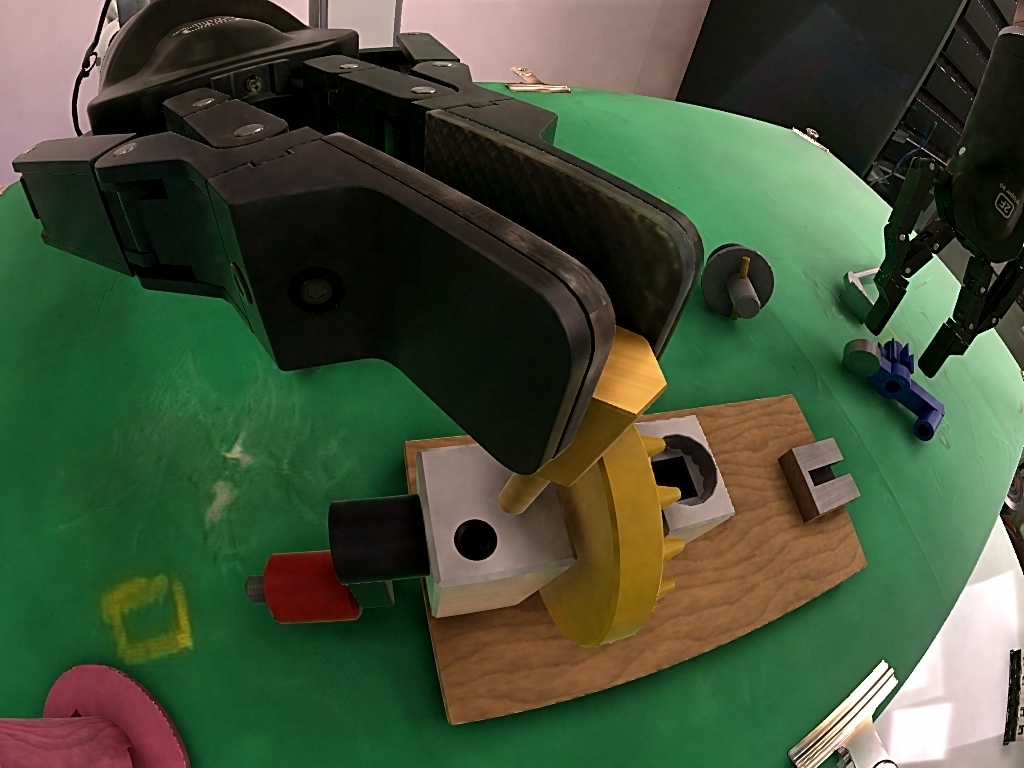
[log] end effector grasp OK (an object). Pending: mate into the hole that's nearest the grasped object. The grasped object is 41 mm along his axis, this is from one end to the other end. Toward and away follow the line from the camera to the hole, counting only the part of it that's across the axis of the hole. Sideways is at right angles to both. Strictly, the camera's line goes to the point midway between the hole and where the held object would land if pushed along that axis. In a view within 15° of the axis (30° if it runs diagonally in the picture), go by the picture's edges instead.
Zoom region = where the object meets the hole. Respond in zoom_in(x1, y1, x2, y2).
zoom_in(400, 430, 560, 590)
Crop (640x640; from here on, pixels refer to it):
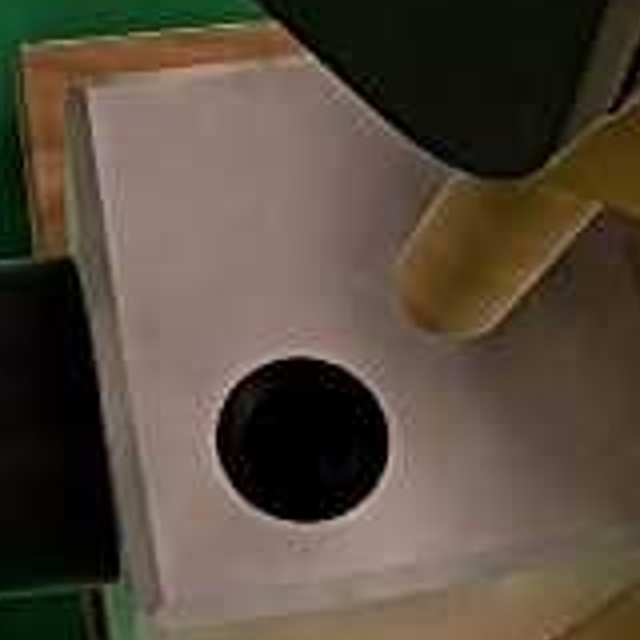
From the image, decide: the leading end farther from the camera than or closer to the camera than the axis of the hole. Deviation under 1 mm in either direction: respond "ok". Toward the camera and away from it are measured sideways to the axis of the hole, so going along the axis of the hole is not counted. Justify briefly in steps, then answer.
Leading end at [448, 287], hole at [303, 439]
Gap along the axis ≈ 10.3 mm
Pushed straight in, it lands at [411, 361]
Its miss has a component of 115.7 px farther from the camera
Scale that way ≈ 20.26 px/mm
Offset = 115.7 / 20.26 = 5.7 mm
Answer: farther
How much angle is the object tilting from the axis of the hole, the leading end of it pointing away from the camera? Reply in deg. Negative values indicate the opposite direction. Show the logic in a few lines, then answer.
Leading end at [448, 287]
10 mm back along its center line: [511, 206]
If it were straight, that would be at [495, 196]
The difference has a component of 1.7 px closer to the camera
At about 24.26 px/mm, that's 1.7 / 24.26 = 0.1 mm
Its back end leans asin(0.1 / 10) = 1° that way, so its leading end points farther from the camera
Answer: 1
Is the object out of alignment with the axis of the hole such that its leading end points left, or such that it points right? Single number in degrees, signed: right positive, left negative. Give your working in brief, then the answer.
Leading end at [448, 287]
10 mm back along its center line: [511, 206]
If it were straight, that would be at [495, 196]
The difference has a component of 19.2 px right
At about 26.95 px/mm, that's 19.2 / 26.95 = 0.7 mm
Its back end leans asin(0.7 / 10) = 4° that way, so its leading end points left
Answer: -4
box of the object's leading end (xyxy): [390, 232, 506, 344]
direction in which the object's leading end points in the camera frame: [-0.23, 0.53, 0.82]
